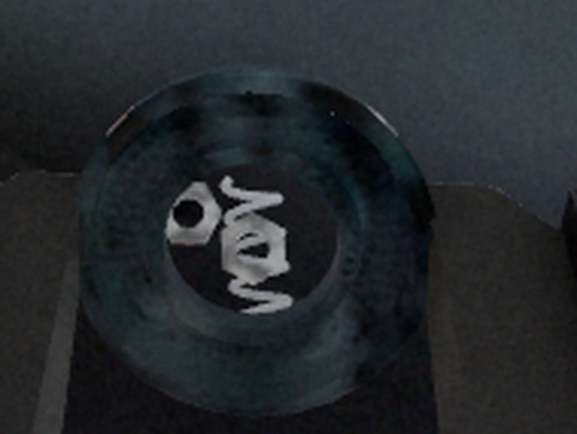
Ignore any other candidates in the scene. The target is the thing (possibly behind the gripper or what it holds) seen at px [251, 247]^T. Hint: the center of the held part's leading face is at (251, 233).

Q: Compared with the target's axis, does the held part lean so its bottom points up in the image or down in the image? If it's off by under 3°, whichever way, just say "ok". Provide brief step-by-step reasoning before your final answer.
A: Bottom at (251, 233)
10 mm back along its center line: (250, 263)
If it were straight, that would be at (254, 224)
The difference has a component of 37.3 px down in the image
At about 7.99 px/mm, that's 37.3 / 7.99 = 4.7 mm
Its tail end leans asin(4.7 / 10) = 28° that way, so its bottom points up in the image
Answer: Up

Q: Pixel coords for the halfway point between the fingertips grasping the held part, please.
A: (252, 181)

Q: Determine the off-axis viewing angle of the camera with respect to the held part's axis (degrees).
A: 21

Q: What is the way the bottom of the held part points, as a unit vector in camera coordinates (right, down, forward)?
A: [0.09, -0.23, 0.97]

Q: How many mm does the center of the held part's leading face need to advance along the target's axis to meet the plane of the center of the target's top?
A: Hard to tell when looking along the axis: probably 4 to 24 mm. A side view would help.

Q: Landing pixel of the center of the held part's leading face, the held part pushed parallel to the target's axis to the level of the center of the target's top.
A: (248, 245)

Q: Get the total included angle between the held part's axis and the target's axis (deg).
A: 28

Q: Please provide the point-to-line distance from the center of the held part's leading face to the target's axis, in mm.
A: 0.5
